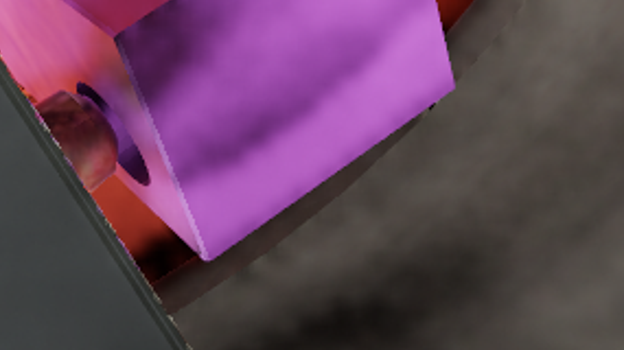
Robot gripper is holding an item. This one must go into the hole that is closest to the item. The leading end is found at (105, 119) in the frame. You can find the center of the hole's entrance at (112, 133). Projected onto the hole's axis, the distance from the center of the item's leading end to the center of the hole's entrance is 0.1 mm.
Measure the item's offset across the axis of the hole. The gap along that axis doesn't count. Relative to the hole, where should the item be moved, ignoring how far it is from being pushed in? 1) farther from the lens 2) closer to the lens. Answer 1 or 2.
1
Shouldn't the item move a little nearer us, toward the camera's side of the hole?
No
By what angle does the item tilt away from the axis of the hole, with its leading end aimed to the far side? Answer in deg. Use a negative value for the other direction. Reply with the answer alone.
-1.4
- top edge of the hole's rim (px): (77, 82)
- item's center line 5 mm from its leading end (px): (75, 138)
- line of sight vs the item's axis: 78.7°
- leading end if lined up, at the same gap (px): (111, 134)
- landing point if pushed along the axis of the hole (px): (106, 118)
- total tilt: 1.4°
